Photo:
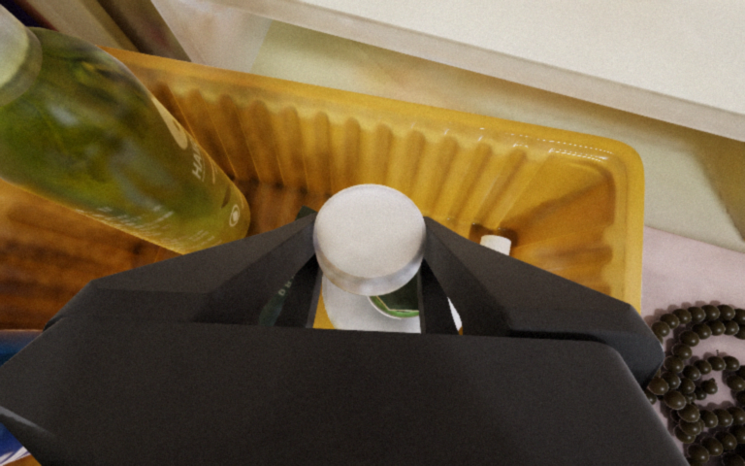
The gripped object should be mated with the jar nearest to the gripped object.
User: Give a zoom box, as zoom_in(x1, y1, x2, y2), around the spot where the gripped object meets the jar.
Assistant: zoom_in(250, 120, 470, 340)
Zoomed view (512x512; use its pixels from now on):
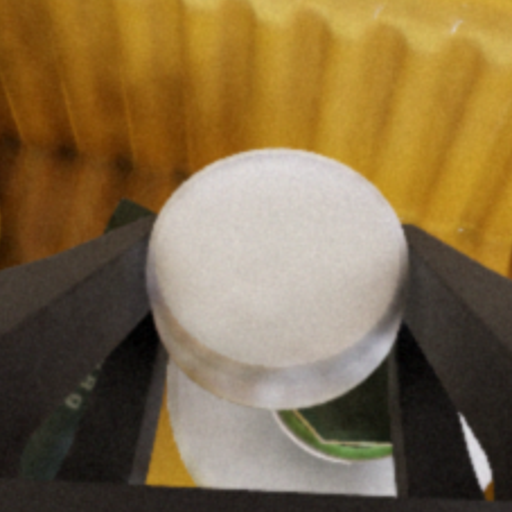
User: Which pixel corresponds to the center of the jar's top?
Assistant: (363,354)
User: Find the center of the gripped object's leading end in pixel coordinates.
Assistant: (277,290)
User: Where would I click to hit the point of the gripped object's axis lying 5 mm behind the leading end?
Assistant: (277,270)
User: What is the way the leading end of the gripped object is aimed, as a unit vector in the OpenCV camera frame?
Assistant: [-0.01, 0.51, 0.86]
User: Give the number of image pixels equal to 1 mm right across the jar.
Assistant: 7.0
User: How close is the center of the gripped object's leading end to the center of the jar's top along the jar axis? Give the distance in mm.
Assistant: Can't tell exactly when looking along the axis: roughly 5 to 19 mm. A look from the side would settle it.
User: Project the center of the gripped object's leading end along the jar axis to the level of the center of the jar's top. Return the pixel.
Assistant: (278,315)
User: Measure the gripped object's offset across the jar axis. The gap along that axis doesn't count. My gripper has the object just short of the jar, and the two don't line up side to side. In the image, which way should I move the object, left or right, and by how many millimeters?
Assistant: Right, 12.1 mm
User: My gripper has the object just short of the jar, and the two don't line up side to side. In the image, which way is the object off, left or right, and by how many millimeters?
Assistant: Left, 12.1 mm
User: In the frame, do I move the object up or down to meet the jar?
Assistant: down
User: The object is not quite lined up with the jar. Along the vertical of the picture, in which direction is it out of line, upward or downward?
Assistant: Upward
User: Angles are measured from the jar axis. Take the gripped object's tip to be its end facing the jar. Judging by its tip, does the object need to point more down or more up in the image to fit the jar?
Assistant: up
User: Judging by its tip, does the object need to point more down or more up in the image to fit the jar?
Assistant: up
